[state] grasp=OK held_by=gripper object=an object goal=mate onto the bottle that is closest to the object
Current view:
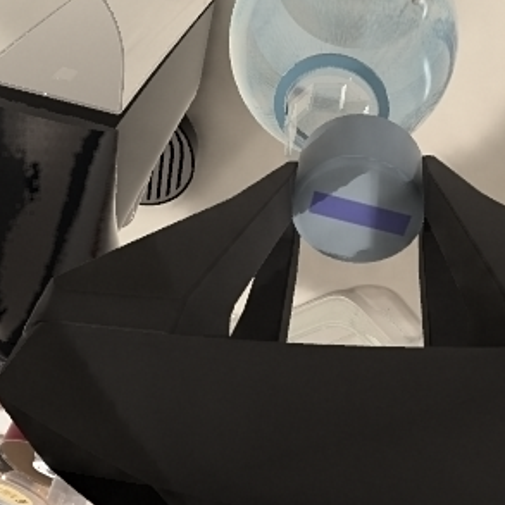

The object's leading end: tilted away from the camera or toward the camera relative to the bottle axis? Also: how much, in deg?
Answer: Away, 1°

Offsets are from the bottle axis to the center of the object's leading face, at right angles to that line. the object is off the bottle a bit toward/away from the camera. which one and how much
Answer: toward, 5.1 mm

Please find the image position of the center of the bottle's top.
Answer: [324, 143]

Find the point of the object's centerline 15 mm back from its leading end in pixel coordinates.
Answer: [357, 208]

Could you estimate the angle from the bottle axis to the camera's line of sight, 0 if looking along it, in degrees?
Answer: 32°

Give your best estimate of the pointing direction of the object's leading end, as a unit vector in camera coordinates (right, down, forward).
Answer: [0.04, -0.58, 0.81]

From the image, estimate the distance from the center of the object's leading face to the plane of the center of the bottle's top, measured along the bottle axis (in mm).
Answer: 17.1 mm

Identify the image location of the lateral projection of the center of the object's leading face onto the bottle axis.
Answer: [317, 182]

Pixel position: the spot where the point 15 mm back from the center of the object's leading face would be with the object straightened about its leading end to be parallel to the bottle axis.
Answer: [357, 210]

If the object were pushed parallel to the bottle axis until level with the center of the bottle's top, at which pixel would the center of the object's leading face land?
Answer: [363, 131]
